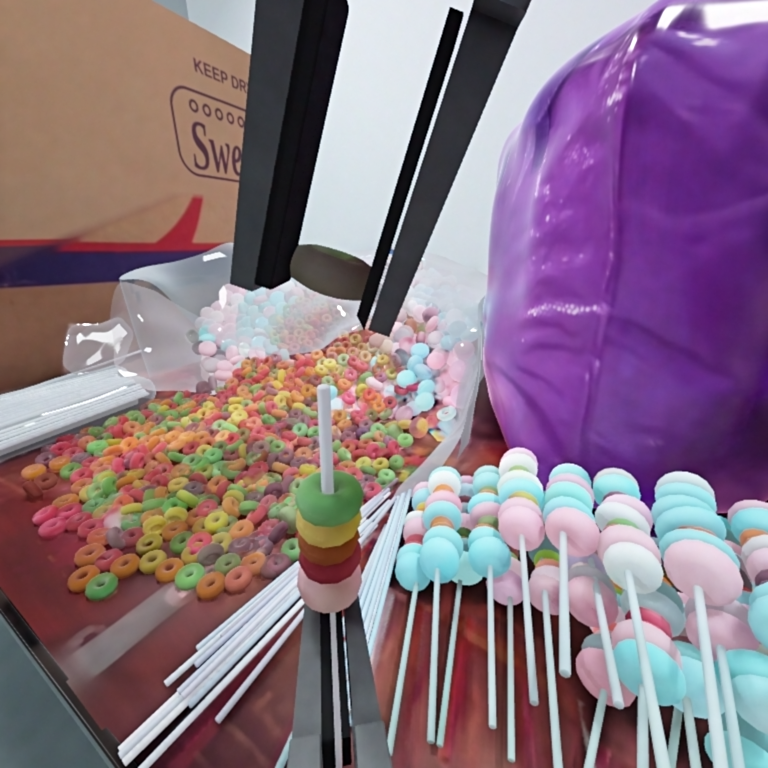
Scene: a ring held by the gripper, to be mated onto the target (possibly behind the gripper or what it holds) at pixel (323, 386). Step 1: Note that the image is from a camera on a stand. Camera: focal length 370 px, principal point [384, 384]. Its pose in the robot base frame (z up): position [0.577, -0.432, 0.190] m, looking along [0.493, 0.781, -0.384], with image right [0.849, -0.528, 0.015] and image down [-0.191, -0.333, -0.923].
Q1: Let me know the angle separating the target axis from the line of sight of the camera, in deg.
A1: 67.2
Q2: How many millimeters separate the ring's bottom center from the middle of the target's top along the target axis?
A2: 22.3 mm
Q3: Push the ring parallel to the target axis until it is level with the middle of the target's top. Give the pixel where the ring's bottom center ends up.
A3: [332, 386]
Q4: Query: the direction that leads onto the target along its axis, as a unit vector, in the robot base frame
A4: [0.00, 0.00, -1.00]
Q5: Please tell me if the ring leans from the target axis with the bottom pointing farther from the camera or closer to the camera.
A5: farther
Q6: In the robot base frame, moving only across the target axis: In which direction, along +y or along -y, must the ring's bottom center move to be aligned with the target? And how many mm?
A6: 1.0 mm +y
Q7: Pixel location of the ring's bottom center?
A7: [328, 290]
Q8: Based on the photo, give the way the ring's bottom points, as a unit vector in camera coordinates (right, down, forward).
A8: [-0.31, 0.86, 0.40]
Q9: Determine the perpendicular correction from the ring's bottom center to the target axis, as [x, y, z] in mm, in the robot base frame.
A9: [-2.0, 1.0, 0.0]
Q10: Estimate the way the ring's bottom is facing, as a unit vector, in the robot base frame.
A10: [-0.23, 0.19, -0.95]
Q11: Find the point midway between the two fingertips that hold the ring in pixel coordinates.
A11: [320, 299]
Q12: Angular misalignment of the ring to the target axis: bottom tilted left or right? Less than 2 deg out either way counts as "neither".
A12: left
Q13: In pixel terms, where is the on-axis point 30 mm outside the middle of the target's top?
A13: [316, 251]
